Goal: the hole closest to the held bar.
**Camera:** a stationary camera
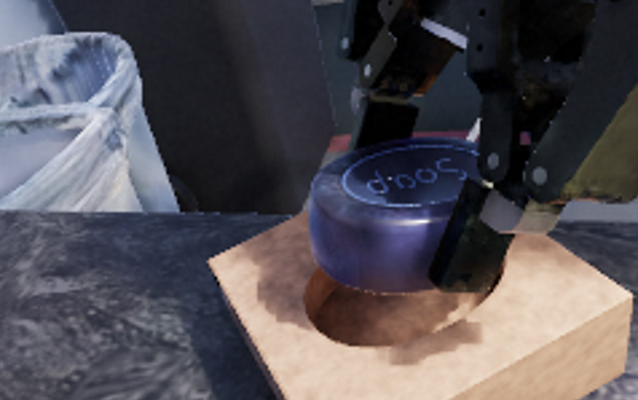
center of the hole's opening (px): x=401, y=275
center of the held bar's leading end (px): x=408, y=242
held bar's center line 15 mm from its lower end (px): x=412, y=208
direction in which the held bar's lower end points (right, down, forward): [0.06, 0.84, 0.55]
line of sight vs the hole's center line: 44°
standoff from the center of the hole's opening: 1.35 cm
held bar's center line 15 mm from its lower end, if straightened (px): x=403, y=211
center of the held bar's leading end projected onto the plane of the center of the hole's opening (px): x=413, y=269
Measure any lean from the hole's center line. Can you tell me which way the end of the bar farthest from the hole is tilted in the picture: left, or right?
Right
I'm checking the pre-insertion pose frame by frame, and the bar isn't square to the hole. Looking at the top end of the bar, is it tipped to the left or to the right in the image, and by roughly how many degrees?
To the right, about 13°
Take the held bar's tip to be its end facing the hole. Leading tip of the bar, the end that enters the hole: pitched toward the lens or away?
Toward the lens
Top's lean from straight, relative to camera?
6° away from the camera.
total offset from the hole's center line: 0.54 cm
